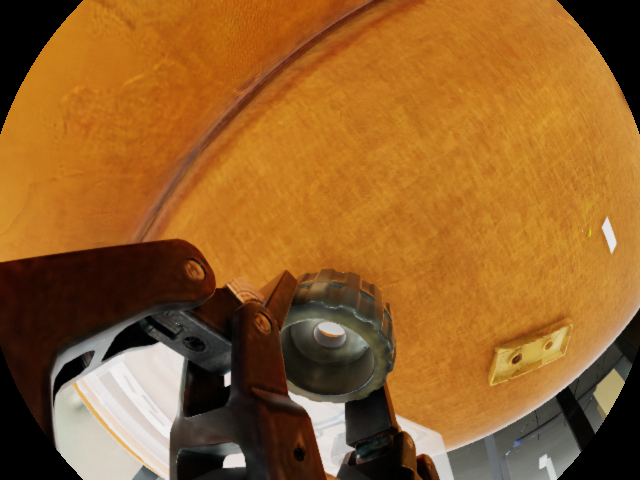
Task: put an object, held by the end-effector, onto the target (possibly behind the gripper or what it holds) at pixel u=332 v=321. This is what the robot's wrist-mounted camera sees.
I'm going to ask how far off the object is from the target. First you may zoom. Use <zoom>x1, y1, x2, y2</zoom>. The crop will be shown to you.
<zoom>270, 200, 470, 400</zoom>
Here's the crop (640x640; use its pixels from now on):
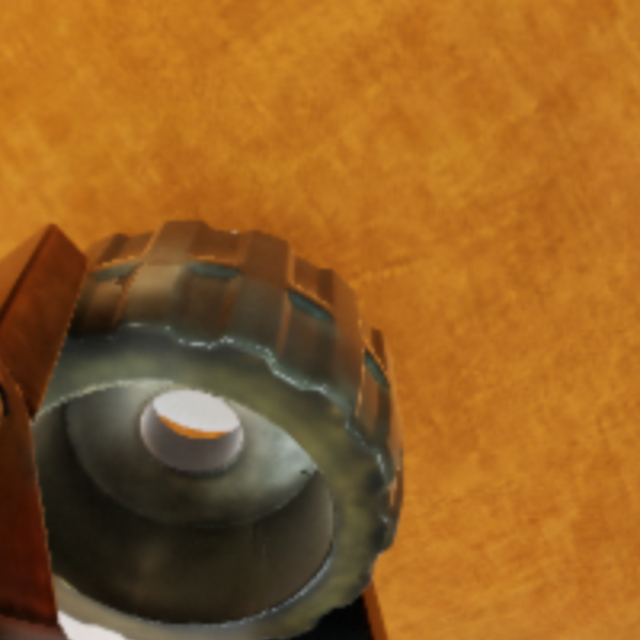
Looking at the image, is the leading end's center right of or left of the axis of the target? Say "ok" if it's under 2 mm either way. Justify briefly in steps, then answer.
Leading end at (200, 397), target at (200, 387)
Gap along the axis ≈ 2.3 mm
Pushed straight on, it lands at (202, 389)
Its miss has a component of 3.0 px right
Scale that way ≈ 6.24 px/mm
Offset = 3.0 / 6.24 = 0.5 mm
Answer: ok
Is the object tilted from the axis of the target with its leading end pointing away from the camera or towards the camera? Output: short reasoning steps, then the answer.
If it were straight, the object would be seen about 37° from end-on
It's seen about 34° from end-on
Its tail end leans 37 - 34 = 3° towards the camera, so its leading end points away from the camera
Answer: Away
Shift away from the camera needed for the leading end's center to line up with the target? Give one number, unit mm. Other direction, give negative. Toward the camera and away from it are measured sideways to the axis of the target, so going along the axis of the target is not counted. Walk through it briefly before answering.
Leading end at (200, 397), target at (200, 387)
Gap along the axis ≈ 2.3 mm
Pushed straight on, it lands at (202, 389)
Its miss has a component of 1.5 px away from the camera
Scale that way ≈ 4.95 px/mm
Offset = 1.5 / 4.95 = 0.3 mm
Answer: -0.3
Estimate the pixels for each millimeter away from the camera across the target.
5.0
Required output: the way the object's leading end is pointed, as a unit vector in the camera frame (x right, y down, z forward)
[0.19, -0.21, 0.96]
